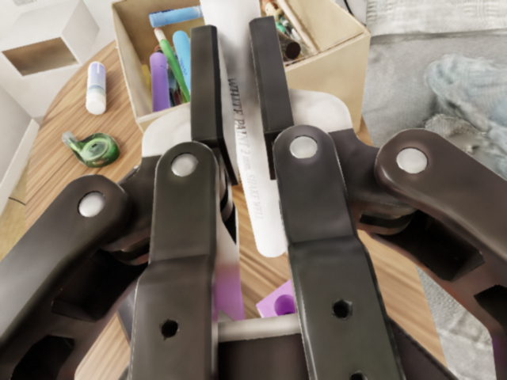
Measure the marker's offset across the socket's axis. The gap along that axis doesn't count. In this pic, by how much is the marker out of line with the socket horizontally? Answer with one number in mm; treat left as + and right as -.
-1 mm
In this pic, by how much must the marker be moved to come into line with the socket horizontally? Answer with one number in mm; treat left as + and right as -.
+1 mm
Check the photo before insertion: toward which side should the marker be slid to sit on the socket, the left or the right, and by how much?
The left, 1 mm
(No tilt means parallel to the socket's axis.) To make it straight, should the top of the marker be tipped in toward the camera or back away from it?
It should be tipped 12 degrees in toward the camera.
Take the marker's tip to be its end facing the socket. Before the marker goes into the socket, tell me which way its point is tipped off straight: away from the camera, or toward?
Toward
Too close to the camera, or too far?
Too far.
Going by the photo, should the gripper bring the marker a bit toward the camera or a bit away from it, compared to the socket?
A bit toward the camera, 2 mm.
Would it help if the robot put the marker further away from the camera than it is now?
No
